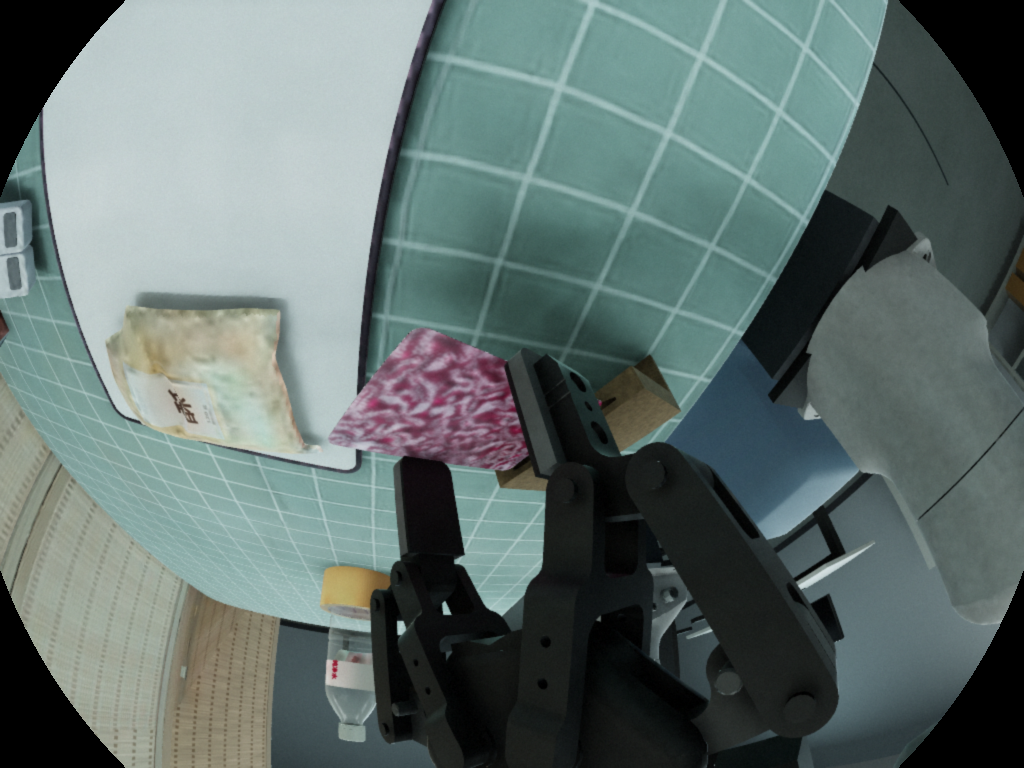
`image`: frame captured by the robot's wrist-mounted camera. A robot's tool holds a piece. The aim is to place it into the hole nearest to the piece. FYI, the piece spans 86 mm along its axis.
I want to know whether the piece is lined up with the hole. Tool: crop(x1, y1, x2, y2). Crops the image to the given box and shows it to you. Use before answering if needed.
crop(310, 270, 680, 640)
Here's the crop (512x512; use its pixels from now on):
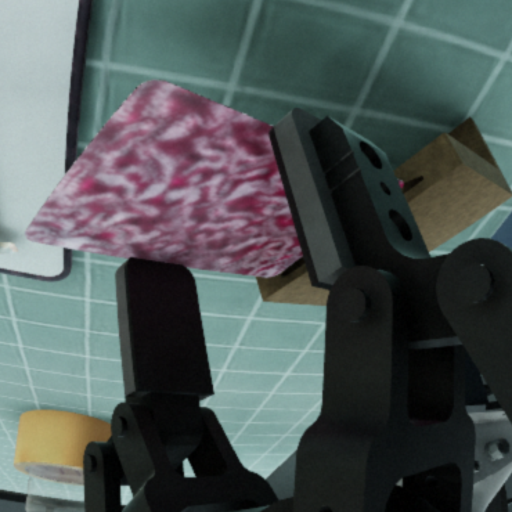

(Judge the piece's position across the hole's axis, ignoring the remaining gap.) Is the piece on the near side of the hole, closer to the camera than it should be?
Yes

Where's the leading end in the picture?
[335, 233]

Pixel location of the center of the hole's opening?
[344, 226]

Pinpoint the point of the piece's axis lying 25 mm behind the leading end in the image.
[280, 221]

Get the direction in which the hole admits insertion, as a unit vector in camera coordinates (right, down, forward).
[0.68, 0.25, 0.69]

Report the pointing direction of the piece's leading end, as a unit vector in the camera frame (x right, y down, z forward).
[0.67, 0.24, 0.70]

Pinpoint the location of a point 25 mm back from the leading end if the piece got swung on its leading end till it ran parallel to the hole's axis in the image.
[279, 220]

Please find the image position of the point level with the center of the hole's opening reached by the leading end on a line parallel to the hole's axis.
[347, 236]

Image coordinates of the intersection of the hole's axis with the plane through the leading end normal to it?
[332, 223]

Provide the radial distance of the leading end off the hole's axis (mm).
3.6
